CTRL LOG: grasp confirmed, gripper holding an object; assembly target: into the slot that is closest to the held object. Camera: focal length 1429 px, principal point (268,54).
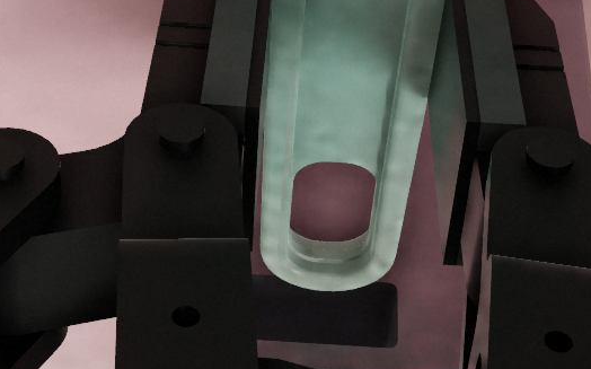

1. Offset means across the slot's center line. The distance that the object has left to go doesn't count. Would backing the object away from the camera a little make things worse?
Yes

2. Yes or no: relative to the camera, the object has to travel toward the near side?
Yes

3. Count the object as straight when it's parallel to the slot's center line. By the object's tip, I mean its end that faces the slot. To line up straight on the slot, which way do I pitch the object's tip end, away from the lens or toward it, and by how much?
Away from the lens, 6.8°
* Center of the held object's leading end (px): (323,274)
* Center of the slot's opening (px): (318,310)
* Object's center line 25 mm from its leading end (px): (335,172)
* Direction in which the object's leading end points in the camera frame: [-0.04, 0.72, 0.70]
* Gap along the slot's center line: 3.4 mm
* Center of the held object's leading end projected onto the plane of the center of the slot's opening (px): (322,285)
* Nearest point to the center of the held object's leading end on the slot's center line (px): (319,299)
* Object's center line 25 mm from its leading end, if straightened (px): (334,188)
